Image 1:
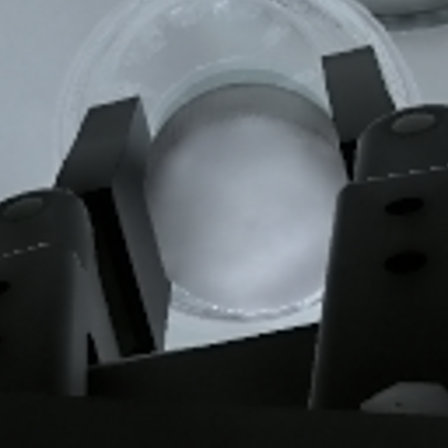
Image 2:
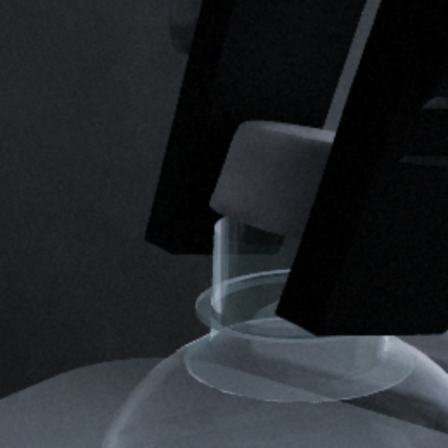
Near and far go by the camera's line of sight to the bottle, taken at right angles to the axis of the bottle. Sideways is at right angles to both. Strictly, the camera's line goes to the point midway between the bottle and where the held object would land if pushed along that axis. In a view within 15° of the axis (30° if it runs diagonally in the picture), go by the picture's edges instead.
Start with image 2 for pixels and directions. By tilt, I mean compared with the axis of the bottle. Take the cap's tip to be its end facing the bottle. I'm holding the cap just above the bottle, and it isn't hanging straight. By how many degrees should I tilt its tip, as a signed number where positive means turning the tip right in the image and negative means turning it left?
16.2°
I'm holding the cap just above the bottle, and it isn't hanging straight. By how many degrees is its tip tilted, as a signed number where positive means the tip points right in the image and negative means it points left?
-16.2°
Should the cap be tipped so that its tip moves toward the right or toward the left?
Its tip should move toward the right.
